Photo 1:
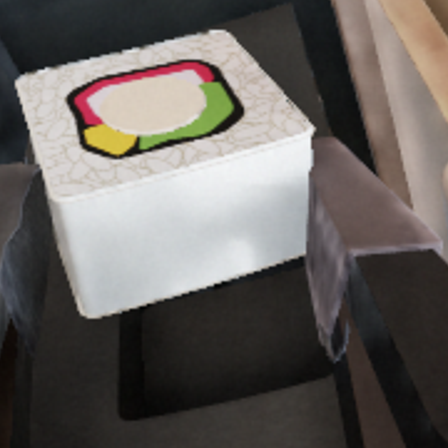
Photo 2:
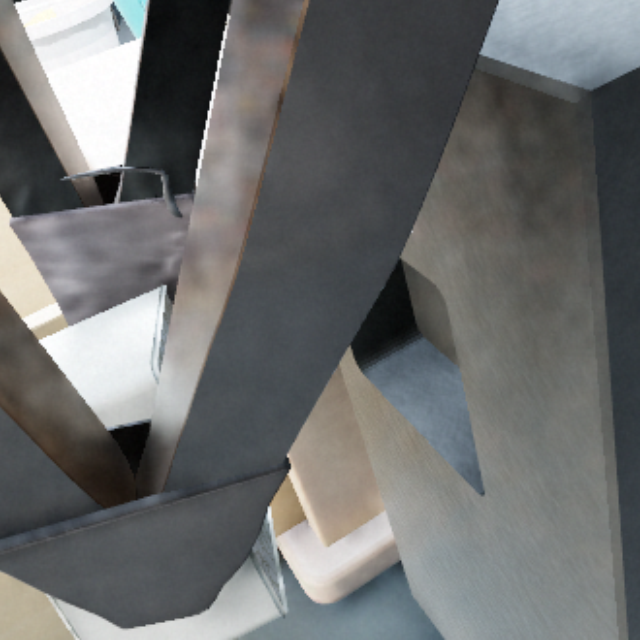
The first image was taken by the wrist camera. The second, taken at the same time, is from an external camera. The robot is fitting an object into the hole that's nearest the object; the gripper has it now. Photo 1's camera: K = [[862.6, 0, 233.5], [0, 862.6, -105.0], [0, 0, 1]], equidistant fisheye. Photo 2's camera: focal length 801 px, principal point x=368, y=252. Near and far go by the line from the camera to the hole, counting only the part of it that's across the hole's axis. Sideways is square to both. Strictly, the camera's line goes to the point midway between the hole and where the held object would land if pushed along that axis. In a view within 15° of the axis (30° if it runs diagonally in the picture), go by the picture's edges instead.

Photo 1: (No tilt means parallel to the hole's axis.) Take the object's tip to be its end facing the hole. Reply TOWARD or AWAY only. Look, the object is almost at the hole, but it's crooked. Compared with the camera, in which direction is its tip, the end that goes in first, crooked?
TOWARD
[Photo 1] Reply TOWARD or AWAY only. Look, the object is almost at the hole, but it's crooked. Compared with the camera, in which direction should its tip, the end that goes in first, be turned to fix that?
AWAY
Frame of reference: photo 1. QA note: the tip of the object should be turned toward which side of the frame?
Right
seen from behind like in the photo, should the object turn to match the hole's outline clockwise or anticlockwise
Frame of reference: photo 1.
clockwise
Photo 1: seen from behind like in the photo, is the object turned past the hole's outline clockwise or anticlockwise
anticlockwise
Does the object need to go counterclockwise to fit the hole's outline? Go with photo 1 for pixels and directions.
No
